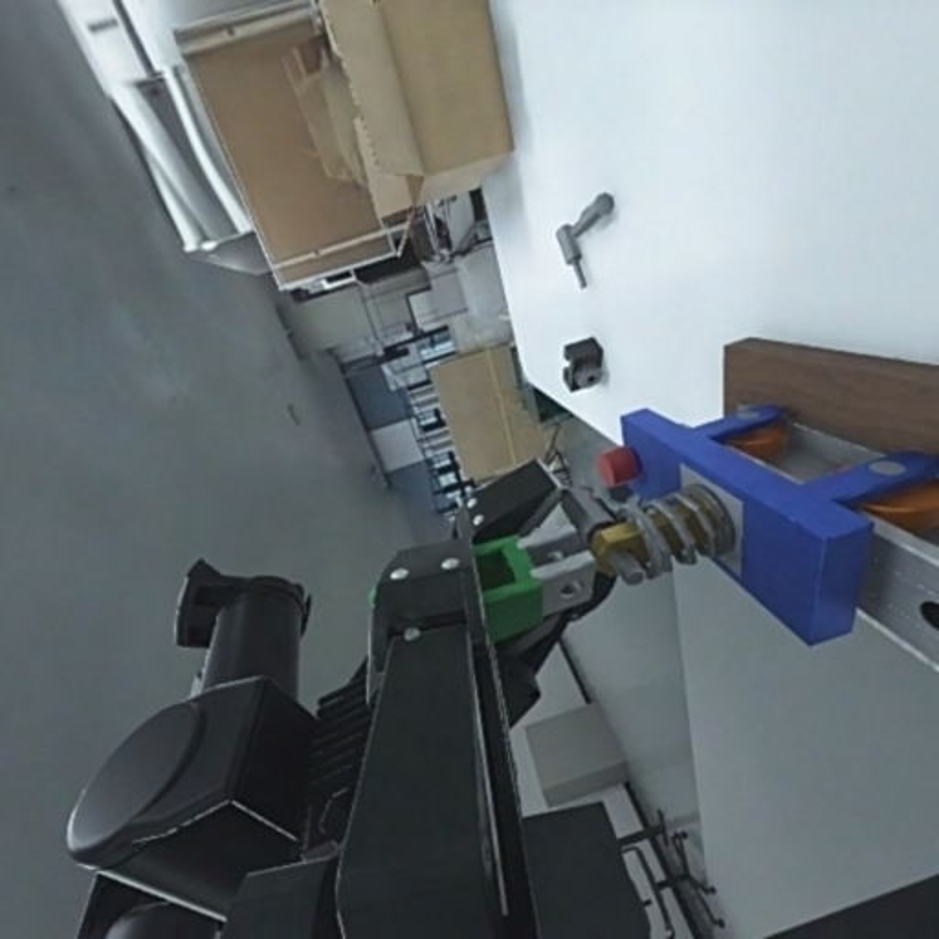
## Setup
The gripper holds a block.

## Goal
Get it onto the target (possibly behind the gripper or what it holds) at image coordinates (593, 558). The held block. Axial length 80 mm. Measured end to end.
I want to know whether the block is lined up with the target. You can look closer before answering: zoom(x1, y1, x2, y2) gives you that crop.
zoom(440, 480, 630, 670)
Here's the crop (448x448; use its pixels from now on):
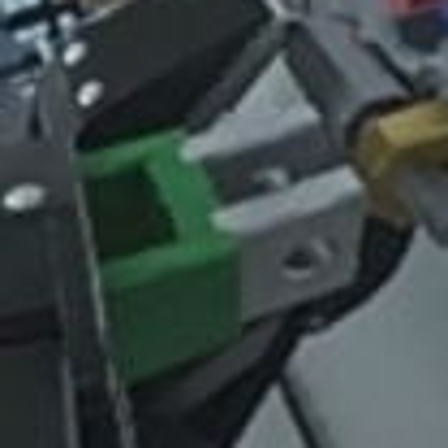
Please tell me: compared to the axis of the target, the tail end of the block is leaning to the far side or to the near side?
Near side
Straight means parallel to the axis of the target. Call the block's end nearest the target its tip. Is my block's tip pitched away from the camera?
Yes.
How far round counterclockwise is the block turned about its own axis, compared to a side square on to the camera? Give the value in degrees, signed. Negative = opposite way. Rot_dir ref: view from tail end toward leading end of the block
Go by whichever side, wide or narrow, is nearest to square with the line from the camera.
31
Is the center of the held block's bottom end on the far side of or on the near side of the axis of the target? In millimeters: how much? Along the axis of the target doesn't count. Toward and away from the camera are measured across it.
Unclear from this view: probably between 10.0 mm to the near side and 4.0 mm to the far side. A closer look or another angle would help.
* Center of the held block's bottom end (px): (331, 190)
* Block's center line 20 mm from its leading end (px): (218, 229)
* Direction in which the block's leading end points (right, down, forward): [0.95, -0.28, 0.14]
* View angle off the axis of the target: 77°
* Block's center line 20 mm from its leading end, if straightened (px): (216, 229)
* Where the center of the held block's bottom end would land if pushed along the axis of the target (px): (360, 180)
